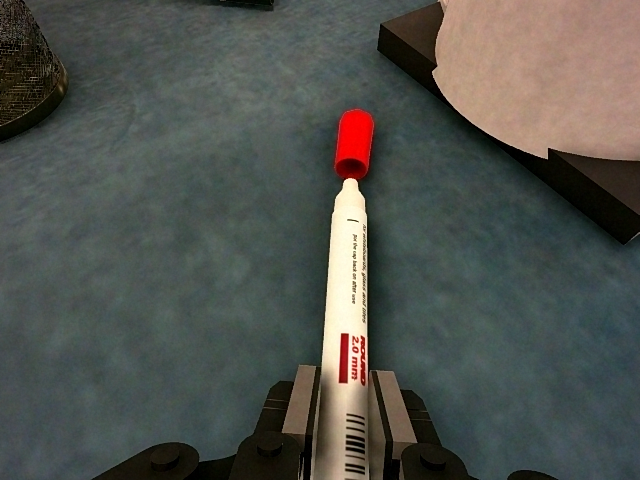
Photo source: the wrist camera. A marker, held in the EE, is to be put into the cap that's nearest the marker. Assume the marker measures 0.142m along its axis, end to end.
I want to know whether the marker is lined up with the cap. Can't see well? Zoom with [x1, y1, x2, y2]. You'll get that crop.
[290, 130, 390, 230]
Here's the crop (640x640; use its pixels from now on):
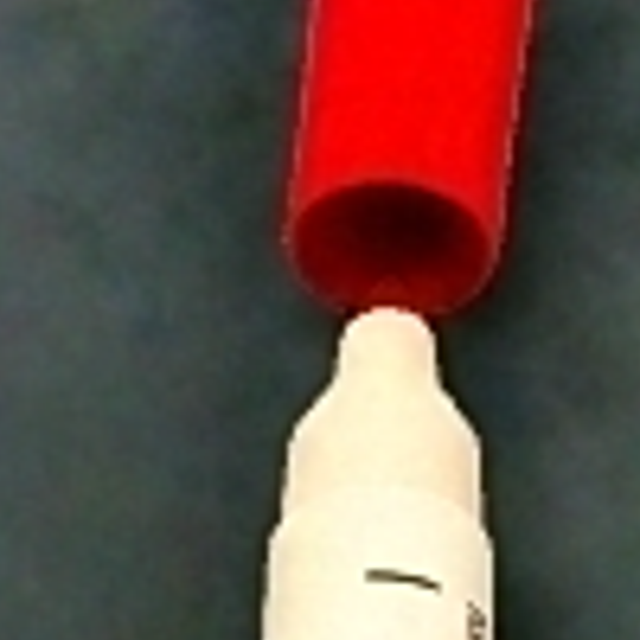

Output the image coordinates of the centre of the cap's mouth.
(391, 250)

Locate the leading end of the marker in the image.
(389, 285)

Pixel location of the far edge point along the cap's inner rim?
(383, 312)

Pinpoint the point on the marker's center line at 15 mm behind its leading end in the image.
(384, 436)

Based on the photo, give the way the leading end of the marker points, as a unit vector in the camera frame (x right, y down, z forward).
[0.07, -0.78, 0.62]

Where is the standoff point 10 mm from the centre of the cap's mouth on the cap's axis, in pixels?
(378, 355)

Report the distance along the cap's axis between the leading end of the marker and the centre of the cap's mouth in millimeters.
3.5 mm

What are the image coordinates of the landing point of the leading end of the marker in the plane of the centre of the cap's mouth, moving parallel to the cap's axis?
(393, 248)

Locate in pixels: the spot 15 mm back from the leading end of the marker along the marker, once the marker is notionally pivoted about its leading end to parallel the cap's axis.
(369, 448)

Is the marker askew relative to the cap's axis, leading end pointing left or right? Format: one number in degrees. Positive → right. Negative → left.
-3.4

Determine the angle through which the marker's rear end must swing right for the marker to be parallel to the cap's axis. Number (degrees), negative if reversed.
-3.4

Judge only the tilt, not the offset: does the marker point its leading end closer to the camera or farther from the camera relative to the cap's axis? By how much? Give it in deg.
5.2° farther

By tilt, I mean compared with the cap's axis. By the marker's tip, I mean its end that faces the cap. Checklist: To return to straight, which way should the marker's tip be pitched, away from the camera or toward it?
The tip should be pitched 5.2° toward the camera.

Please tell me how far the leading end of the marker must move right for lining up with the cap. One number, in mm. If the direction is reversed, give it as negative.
-0.2

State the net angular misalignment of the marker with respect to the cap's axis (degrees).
6.3
